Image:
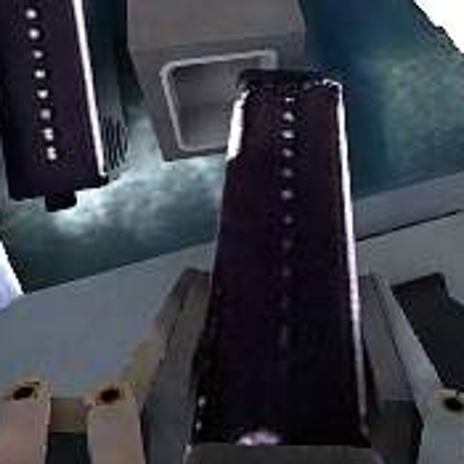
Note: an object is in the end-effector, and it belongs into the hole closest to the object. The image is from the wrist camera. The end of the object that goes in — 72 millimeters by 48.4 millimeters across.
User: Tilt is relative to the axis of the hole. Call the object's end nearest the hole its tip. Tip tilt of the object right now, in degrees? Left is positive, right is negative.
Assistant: -12°
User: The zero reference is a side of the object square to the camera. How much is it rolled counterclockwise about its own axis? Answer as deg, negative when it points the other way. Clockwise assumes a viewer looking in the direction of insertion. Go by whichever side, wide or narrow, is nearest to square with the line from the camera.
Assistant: 0
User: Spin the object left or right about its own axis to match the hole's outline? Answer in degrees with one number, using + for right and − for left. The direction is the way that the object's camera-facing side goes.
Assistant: 0
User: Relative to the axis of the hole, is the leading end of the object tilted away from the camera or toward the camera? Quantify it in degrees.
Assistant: Away, 11°
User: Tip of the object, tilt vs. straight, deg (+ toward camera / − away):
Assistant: -11°
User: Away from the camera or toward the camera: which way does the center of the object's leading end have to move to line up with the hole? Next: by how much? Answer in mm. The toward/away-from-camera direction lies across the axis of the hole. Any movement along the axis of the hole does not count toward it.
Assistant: Unclear from this view: somewhere between 13.0 mm toward and 3.0 mm toward. A closer look or another angle would help.
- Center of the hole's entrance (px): [223, 106]
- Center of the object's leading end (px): [287, 120]
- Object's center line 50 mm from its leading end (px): [284, 202]
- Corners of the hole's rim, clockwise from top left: [164, 67], [271, 54], [268, 136], [183, 148]
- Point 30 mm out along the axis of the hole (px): [231, 156]
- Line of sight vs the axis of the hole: 55°
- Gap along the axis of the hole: 12.9 mm
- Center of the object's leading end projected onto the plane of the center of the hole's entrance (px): [282, 100]
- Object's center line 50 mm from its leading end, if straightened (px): [308, 209]
